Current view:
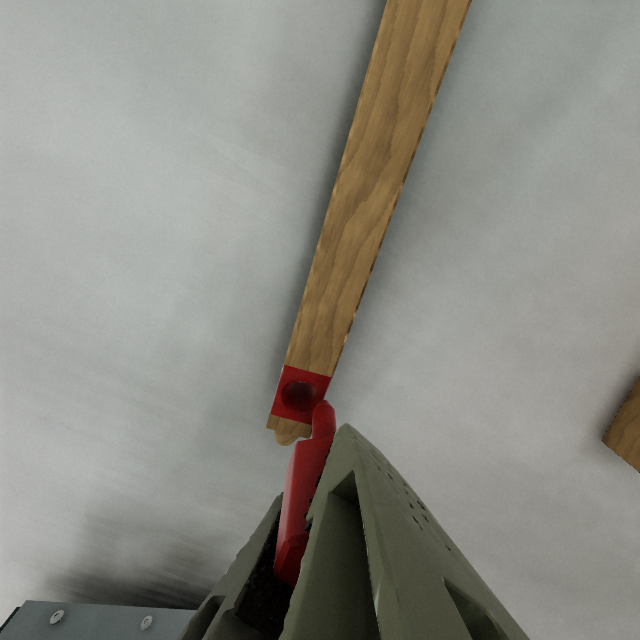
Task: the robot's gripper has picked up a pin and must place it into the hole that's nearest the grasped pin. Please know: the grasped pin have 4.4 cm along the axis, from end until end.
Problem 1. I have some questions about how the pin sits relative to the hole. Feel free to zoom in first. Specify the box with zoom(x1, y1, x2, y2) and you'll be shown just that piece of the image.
zoom(250, 340, 390, 480)
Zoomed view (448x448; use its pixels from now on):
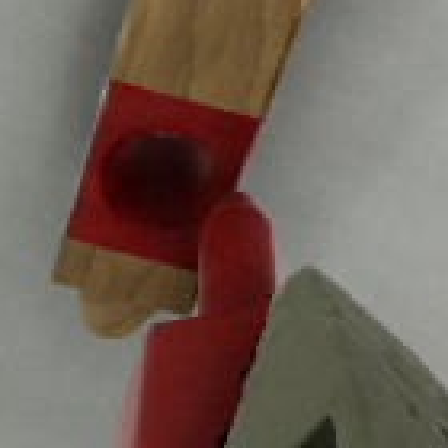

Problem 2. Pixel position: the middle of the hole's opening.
(160,181)

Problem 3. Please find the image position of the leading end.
(236,202)

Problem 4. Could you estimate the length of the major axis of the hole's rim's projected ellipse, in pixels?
114 px

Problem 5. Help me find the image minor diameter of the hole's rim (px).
94 px

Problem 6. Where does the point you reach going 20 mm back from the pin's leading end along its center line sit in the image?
(239,365)

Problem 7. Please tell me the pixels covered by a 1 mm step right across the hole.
9.9

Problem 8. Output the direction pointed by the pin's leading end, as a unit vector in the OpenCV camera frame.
[0.00, -0.35, 0.94]

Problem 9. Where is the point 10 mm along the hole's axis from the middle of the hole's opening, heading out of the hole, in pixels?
(149,250)

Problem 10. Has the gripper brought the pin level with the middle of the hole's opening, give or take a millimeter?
Yes

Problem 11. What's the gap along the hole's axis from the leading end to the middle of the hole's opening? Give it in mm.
0.5 mm

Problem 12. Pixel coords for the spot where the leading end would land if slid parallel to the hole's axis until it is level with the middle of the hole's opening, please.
(236,199)

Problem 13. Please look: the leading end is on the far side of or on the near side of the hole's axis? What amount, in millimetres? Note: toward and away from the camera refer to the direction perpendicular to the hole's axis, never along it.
Far side, 1.4 mm

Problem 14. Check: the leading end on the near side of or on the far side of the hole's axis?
Far side

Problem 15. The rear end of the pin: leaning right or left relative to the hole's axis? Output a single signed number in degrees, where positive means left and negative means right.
-2

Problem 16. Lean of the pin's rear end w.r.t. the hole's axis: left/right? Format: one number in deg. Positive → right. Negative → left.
2

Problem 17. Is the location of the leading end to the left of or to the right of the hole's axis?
Right

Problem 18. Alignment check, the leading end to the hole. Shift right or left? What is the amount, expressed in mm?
Left, 7.9 mm
